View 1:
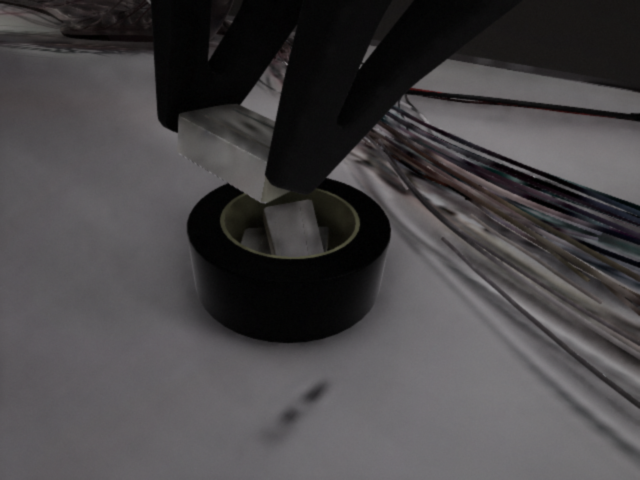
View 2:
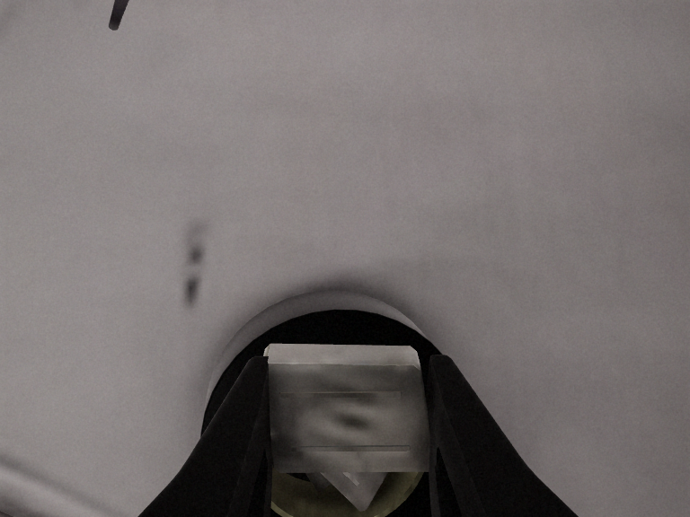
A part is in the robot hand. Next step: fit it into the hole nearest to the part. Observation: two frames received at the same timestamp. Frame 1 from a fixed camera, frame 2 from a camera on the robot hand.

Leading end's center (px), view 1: (244, 165)
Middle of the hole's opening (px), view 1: (291, 216)
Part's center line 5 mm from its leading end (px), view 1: (247, 143)
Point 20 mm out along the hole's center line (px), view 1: (292, 150)
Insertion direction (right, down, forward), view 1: [-0.06, 0.81, 0.58]
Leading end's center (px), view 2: (349, 395)
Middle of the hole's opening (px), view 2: (339, 443)
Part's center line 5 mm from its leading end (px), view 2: (350, 409)
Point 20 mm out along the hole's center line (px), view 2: (352, 486)
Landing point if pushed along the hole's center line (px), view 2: (335, 360)
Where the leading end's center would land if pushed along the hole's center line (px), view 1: (248, 246)

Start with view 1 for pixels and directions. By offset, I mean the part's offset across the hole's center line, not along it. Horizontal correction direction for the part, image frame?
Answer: right

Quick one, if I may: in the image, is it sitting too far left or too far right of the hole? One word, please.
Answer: left

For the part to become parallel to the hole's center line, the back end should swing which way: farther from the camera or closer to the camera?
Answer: Closer

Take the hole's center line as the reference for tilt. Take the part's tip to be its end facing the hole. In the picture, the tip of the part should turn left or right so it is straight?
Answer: right

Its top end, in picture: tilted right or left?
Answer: right

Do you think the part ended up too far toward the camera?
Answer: Yes

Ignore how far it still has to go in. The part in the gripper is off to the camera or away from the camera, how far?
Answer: To the camera, 14.1 mm.
